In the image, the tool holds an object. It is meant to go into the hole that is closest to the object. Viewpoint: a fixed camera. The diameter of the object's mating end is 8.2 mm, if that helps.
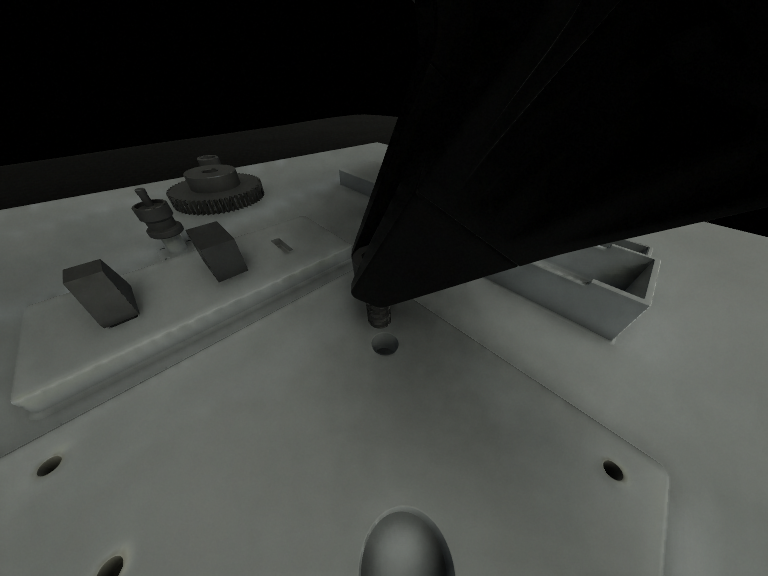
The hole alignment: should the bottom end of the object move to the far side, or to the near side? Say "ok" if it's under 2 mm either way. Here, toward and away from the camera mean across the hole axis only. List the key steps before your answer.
Leading end at (379, 320), hole at (384, 343)
Gap along the axis ≈ 0.5 mm
Pushed straight in, it lands at (379, 321)
Its miss has a component of 21.9 px to the far side
Scale that way ≈ 2.3 px/mm
Offset = 21.9 / 2.3 = 9.5 mm
Final answer: near side

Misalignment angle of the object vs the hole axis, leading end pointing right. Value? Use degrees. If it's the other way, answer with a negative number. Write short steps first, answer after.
Leading end at (379, 320)
10 mm back along its center line: (377, 300)
If it were straight, that would be at (379, 300)
The difference has a component of 1.9 px left
At about 2.99 px/mm, that's 1.9 / 2.99 = 0.6 mm
Its back end leans asin(0.6 / 10) = 3° that way, so its leading end points right
Final answer: 3
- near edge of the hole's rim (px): (384, 354)
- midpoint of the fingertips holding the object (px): (367, 282)
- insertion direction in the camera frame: [-0.02, 0.74, 0.67]
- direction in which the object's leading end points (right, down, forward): [0.04, 0.75, 0.66]
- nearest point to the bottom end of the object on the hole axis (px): (384, 342)
